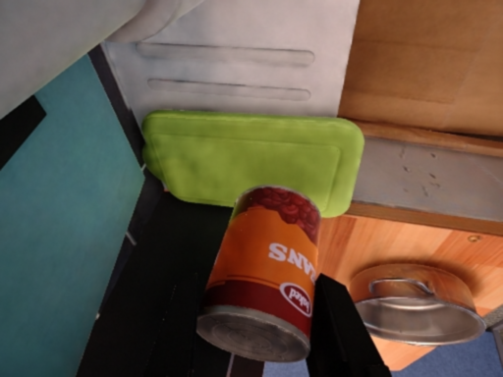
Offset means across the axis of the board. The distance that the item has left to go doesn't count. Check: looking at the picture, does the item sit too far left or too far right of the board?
Too far right
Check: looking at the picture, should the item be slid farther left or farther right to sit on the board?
Farther left
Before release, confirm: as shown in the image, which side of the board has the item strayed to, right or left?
Right
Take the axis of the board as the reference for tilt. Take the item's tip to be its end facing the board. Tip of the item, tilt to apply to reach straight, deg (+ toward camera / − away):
4°
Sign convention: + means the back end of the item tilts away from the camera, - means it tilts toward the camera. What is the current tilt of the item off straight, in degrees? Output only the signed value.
-4
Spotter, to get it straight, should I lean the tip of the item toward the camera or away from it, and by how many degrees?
Toward the camera, 4°
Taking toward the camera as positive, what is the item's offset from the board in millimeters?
9.2 mm
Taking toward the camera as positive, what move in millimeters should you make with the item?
-9.2 mm
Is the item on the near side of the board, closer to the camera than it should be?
Yes
